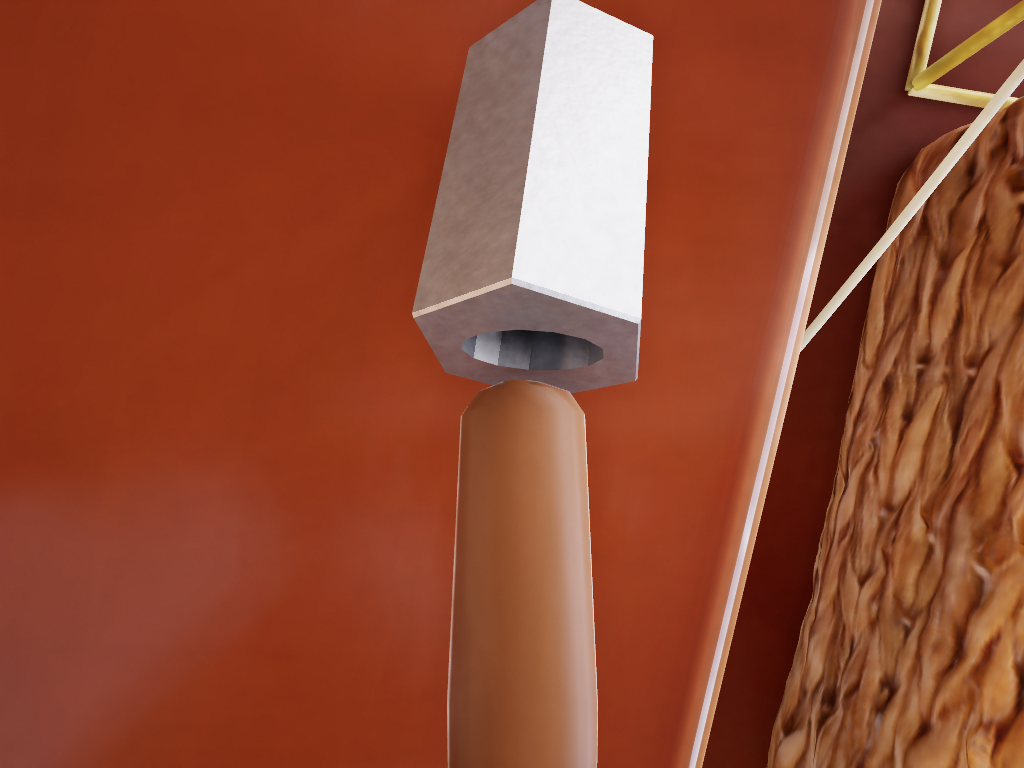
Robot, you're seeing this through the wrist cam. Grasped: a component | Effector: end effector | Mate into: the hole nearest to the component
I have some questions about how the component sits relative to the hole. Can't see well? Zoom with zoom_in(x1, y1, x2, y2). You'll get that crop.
zoom_in(250, 158, 860, 768)
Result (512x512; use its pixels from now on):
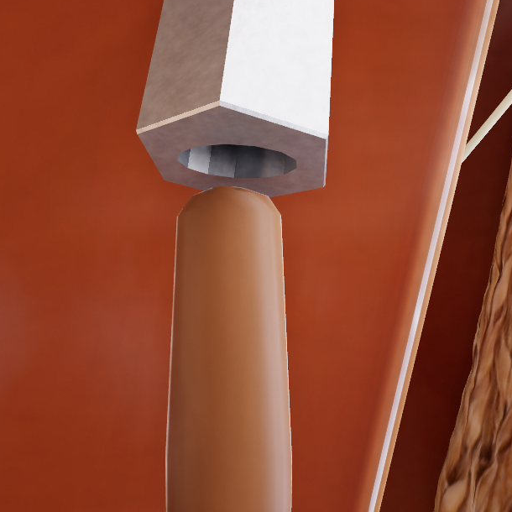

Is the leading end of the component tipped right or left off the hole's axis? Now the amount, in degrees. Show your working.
Leading end at (228,192)
30 mm back along its center line: (227,390)
If it were straight, that would be at (203,392)
The difference has a component of 24.7 px right
At about 7.02 px/mm, that's 24.7 / 7.02 = 3.5 mm
Its back end leans asin(3.5 / 30) = 7° that way, so its leading end points left
So: 7° left

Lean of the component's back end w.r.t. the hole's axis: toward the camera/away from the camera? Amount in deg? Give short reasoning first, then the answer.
If it were straight, the component would be seen about 67° from end-on
It's seen about 79° from end-on
Its back end leans 79 - 67 = 12° away from the camera, so its leading end points toward the camera
So: 12° away

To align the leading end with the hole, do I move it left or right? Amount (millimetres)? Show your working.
Leading end at (228,192), hole at (235,162)
Gap along the axis ≈ 3.8 mm
Pushed straight in, it lands at (230,171)
Its miss has a component of 3.5 px left
Scale that way ≈ 6.25 px/mm
Offset = 3.5 / 6.25 = 0.6 mm
So: 0.6 mm right

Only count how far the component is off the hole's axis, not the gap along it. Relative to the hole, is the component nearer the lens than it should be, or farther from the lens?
Farther

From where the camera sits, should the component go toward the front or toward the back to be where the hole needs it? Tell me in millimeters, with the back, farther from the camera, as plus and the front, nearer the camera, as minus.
-3.5 mm
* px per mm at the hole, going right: 6.4
